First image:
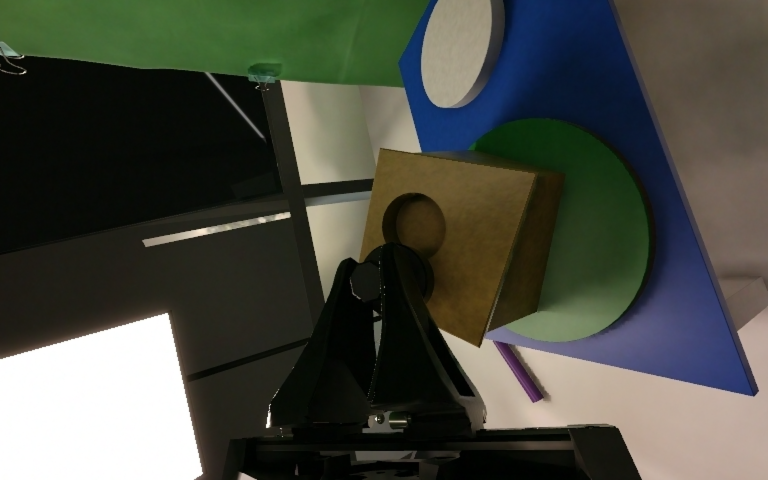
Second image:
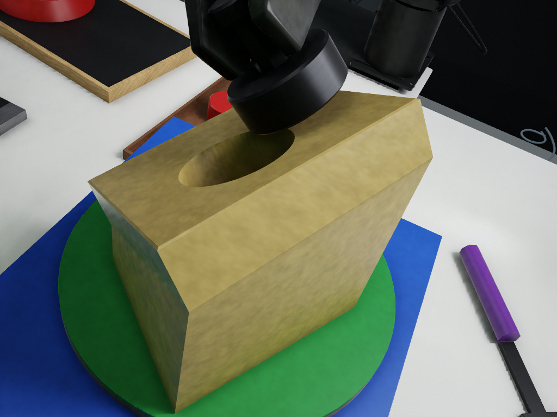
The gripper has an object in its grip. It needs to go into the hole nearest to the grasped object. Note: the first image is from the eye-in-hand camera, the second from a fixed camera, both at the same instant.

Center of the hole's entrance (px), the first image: (411, 227)
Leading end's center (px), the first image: (401, 279)
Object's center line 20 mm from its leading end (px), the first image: (387, 280)
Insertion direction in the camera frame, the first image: [0.52, -0.11, 0.85]
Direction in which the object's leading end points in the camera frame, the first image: [0.43, 0.11, 0.90]
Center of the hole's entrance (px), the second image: (236, 155)
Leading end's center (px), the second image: (297, 99)
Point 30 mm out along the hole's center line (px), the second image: (202, 72)
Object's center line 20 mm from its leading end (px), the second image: (268, 53)
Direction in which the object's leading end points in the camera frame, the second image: [0.52, 0.71, 0.48]
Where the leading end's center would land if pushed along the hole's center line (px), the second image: (302, 115)
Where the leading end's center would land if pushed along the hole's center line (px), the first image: (405, 277)

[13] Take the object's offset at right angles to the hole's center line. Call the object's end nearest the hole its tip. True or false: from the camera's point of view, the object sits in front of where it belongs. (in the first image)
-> False

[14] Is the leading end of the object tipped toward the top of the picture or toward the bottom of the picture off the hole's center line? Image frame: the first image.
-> Down

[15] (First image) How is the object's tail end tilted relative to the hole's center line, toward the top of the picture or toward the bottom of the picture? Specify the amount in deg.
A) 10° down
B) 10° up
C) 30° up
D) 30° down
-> B

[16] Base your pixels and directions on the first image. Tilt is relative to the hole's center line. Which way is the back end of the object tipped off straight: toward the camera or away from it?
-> The back end is tipped toward the camera.

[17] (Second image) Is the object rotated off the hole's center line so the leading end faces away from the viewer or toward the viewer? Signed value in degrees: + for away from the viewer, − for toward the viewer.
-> 4

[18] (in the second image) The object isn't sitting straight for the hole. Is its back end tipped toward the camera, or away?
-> Toward
